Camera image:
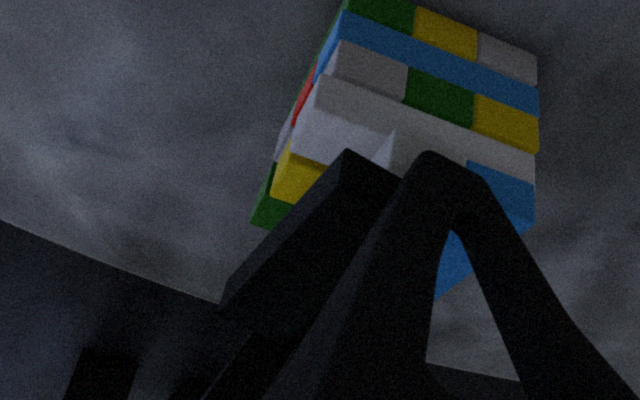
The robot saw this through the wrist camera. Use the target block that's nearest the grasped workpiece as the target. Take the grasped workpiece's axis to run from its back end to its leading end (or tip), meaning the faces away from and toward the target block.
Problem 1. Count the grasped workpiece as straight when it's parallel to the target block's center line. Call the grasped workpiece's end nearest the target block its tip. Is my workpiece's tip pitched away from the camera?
Yes.
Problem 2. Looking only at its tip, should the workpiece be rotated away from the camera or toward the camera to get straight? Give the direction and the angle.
Toward the camera, 9°
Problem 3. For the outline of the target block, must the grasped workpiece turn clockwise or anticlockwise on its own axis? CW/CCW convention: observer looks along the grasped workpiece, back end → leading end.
anticlockwise
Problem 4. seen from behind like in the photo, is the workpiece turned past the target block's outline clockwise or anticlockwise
clockwise
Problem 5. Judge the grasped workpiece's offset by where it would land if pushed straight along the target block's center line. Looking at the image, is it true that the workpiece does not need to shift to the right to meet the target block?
Yes
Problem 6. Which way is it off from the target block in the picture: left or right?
Right
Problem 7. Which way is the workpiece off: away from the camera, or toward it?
toward
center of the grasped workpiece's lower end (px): (313, 238)
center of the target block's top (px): (309, 190)
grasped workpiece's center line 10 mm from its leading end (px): (305, 276)
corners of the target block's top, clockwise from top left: (287, 158), (354, 182), (328, 217), (266, 196)
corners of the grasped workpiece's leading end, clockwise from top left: (346, 145), (420, 187), (288, 308), (226, 279)
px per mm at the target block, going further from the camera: 2.5
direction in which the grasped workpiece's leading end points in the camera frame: [0.15, -0.71, 0.69]
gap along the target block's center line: 17.7 mm
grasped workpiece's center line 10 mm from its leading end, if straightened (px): (304, 280)
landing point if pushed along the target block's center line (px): (326, 170)
